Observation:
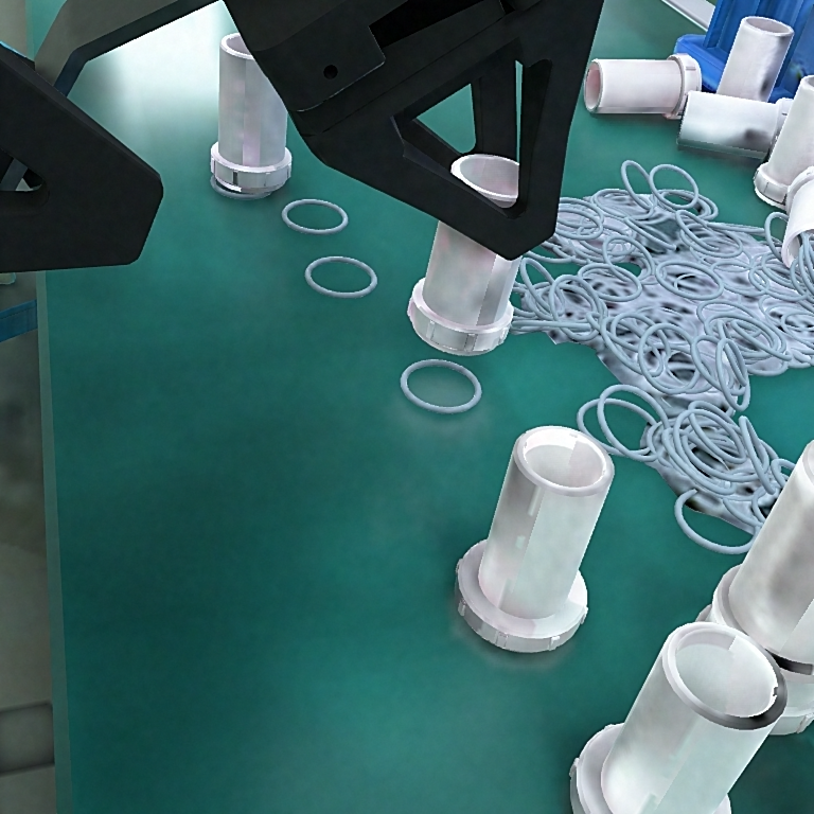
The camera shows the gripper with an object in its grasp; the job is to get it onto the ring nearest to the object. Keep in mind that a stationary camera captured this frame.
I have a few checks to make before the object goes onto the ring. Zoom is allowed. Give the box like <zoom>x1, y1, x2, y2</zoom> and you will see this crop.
<zoom>240, 70, 640, 470</zoom>
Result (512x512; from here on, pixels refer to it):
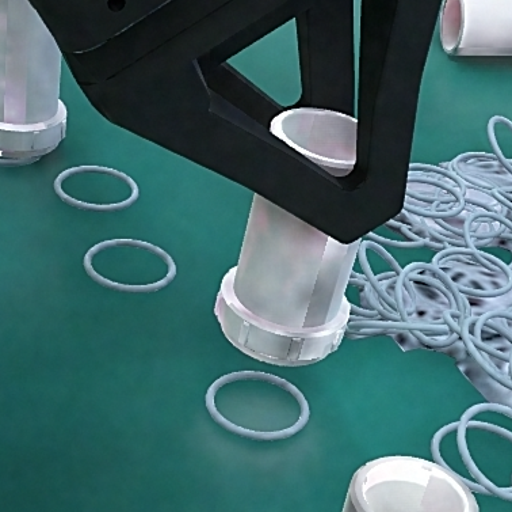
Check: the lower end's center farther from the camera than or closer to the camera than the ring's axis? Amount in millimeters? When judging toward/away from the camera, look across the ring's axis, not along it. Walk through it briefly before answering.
Lower end at [276, 332], ring at [258, 402]
Gap along the axis ≈ 12.0 mm
Pushed straight on, it lands at [267, 373]
Its miss has a component of 29.8 px farther from the camera
Scale that way ≈ 2.57 px/mm
Offset = 29.8 / 2.57 = 11.6 mm
So: farther, 11.6 mm
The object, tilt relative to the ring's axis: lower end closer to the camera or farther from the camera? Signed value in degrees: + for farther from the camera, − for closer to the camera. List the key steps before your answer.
If it were straight, the object would be seen about 56° from end-on
It's seen about 56° from end-on
Its tail end leans 56 - 56 = 0°
So: 0
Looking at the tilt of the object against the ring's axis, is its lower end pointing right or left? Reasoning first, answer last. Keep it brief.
Lower end at [276, 332]
50 mm back along its center line: [329, 136]
If it were straight, that would be at [317, 133]
The difference has a component of 12.5 px right
At about 4.87 px/mm, that's 12.5 / 4.87 = 2.6 mm
Its tail end leans asin(2.6 / 50) = 3° that way, so its lower end points left
So: left
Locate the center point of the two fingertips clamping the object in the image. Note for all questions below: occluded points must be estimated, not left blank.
[347, 193]
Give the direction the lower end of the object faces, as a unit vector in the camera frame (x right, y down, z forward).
[-0.19, 0.75, 0.64]
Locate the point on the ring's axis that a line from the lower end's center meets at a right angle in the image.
[266, 360]
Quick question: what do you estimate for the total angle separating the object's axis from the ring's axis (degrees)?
3°
